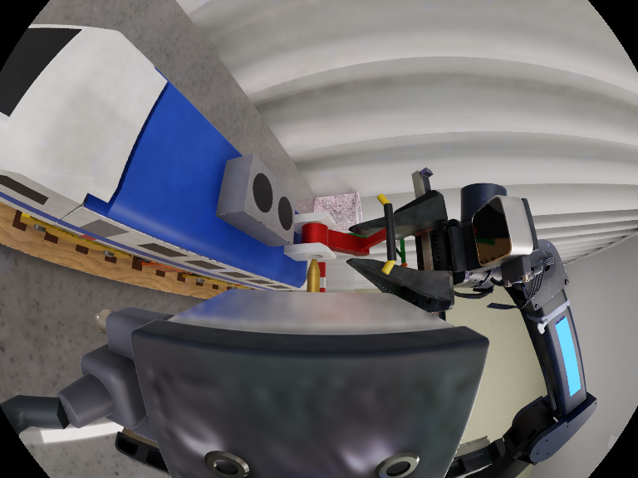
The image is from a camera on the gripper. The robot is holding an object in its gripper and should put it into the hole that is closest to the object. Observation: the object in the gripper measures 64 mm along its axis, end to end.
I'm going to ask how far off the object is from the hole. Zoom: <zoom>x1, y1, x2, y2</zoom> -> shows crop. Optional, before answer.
<zoom>260, 210, 360, 310</zoom>
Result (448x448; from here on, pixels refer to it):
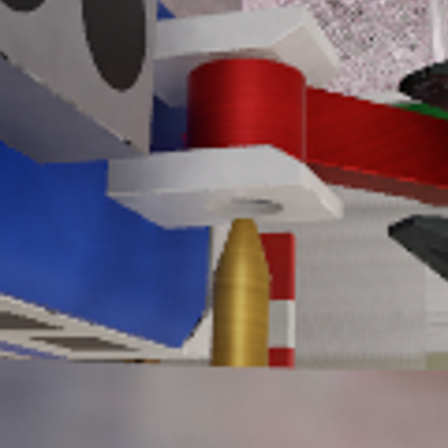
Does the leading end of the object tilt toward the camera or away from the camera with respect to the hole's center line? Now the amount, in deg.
toward, 2 degrees
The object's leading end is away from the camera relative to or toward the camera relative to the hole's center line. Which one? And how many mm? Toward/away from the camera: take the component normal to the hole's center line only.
Unclear from this view: somewhere between 9.0 mm toward and 2.0 mm away. A closer look or another angle would help.
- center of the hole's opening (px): (244, 206)
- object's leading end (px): (243, 220)
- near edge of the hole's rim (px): (245, 198)
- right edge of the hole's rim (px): (279, 207)
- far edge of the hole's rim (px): (244, 214)
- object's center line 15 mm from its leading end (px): (240, 324)
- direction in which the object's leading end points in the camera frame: [0.03, -0.96, 0.27]
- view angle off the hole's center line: 77 degrees
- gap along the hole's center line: 3.0 mm
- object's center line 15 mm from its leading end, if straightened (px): (239, 324)
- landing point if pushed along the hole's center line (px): (244, 200)
